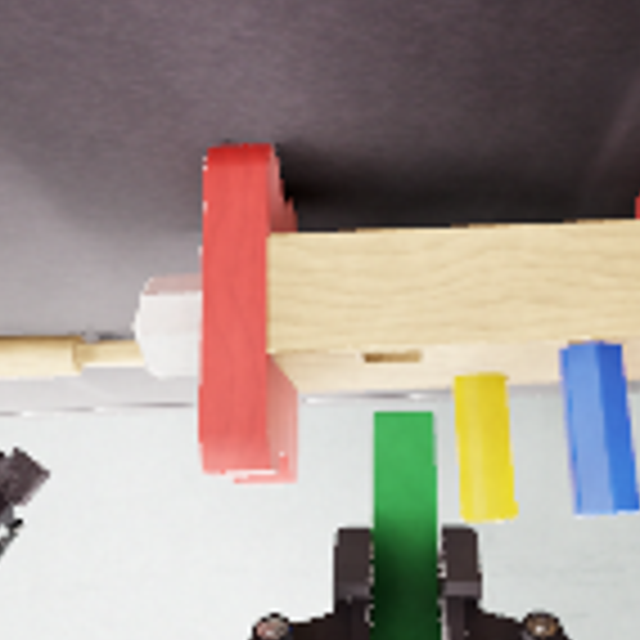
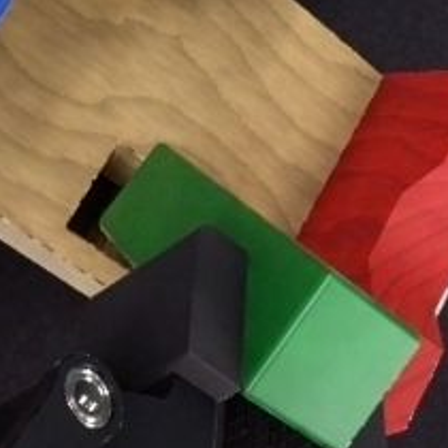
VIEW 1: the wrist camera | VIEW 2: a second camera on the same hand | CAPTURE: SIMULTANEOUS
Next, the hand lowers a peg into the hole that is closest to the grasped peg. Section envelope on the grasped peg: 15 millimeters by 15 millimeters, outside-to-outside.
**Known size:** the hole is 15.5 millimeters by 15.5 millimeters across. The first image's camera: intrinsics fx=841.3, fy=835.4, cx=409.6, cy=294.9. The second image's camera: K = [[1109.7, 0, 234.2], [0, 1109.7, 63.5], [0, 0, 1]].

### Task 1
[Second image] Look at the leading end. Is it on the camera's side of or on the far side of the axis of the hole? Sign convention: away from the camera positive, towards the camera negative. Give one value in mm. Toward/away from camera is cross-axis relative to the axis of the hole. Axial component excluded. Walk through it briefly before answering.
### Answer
The second image: leading end at [164, 207], hole at [130, 210]
The first image: leading end at [403, 420], hole at [391, 358]
Let g be the gap along the axis, d the offset away from the second image's camera, and s the offset downward in the second image
s ≈ -1.2 mm
In the second image it looks 4.7 mm out along the axis: 0.42 g + 0.91 d + 0.01 s = 4.7
In the first image it looks 15.6 mm out along the axis: 0.98 g + 0.08 d - 0.19 s = 15.6
Solving: g = 15.9 mm, d = -2.1 mm
So: -2.1

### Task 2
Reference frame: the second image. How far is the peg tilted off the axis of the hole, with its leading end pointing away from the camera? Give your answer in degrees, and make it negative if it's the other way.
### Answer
4

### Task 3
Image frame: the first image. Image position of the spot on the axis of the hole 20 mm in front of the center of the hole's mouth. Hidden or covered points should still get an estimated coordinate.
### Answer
[394, 437]

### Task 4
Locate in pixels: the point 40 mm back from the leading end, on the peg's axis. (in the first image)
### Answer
[406, 588]

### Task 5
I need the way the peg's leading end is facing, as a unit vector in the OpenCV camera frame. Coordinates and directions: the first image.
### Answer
[-0.02, -0.86, 0.51]

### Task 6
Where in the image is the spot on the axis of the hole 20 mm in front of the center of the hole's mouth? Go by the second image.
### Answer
[189, 220]

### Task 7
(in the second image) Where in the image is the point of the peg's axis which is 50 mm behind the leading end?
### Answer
[320, 351]

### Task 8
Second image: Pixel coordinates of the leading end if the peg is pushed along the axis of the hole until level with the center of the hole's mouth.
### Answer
[120, 200]

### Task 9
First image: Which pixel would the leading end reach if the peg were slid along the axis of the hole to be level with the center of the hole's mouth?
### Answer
[401, 357]
